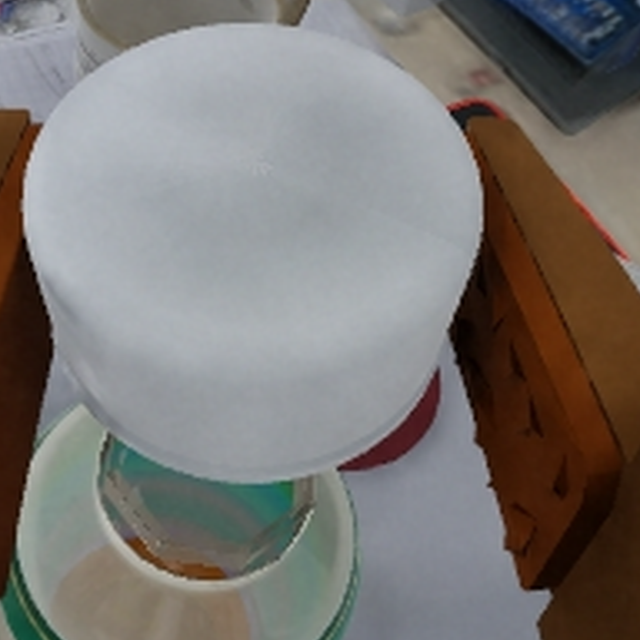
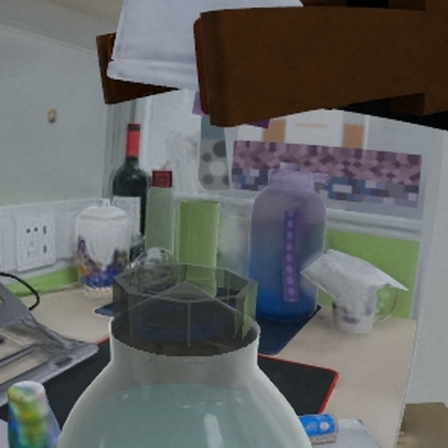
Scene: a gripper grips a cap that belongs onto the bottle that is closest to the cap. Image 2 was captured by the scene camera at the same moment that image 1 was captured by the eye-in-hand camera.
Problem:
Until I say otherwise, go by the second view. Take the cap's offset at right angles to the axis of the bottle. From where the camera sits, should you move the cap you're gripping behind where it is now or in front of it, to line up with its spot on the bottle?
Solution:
Behind
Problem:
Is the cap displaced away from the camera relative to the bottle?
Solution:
No
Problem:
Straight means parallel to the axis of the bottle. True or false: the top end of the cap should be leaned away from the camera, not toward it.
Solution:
True
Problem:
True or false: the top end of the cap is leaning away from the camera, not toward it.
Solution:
False
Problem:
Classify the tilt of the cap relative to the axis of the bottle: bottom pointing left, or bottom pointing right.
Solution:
left
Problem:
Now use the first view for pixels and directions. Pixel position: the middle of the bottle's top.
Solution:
(215, 450)
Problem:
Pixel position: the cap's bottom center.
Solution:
(249, 298)
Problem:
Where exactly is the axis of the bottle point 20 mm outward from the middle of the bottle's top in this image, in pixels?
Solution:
(245, 372)
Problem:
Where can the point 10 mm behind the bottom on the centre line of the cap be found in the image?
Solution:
(252, 220)
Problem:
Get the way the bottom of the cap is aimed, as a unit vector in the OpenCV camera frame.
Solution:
[-0.07, 0.59, 0.80]
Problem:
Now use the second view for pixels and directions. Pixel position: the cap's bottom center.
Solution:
(200, 89)
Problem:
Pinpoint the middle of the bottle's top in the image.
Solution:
(185, 279)
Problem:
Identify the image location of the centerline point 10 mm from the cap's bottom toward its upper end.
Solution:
(211, 29)
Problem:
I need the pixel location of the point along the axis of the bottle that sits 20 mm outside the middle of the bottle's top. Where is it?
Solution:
(192, 160)
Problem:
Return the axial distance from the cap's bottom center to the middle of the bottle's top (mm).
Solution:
31.6
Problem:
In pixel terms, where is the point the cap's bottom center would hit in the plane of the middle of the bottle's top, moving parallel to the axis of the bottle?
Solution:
(187, 282)
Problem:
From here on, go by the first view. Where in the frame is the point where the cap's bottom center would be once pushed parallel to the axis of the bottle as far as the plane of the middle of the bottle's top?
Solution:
(200, 444)
